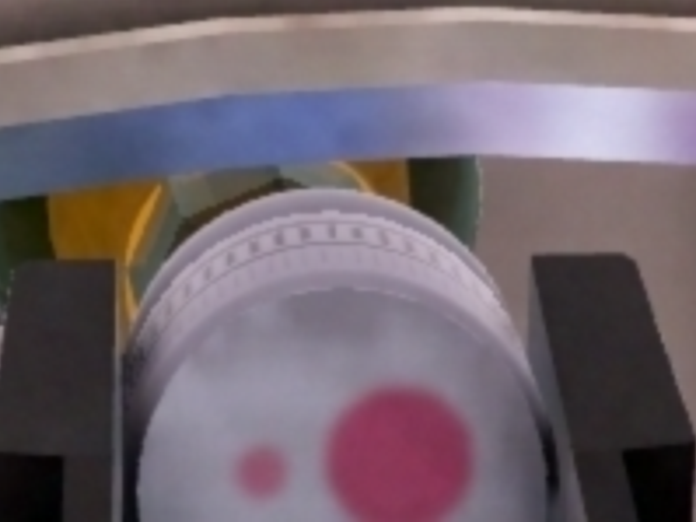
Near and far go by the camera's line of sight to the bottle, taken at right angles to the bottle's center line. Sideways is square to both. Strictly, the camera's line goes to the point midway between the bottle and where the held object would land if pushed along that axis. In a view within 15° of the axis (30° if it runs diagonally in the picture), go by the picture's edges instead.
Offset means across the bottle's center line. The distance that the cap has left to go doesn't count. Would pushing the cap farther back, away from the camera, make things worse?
No

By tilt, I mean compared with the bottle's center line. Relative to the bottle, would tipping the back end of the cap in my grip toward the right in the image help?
Yes

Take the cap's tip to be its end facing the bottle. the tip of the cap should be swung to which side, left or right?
left

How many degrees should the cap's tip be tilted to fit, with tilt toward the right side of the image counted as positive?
-5°
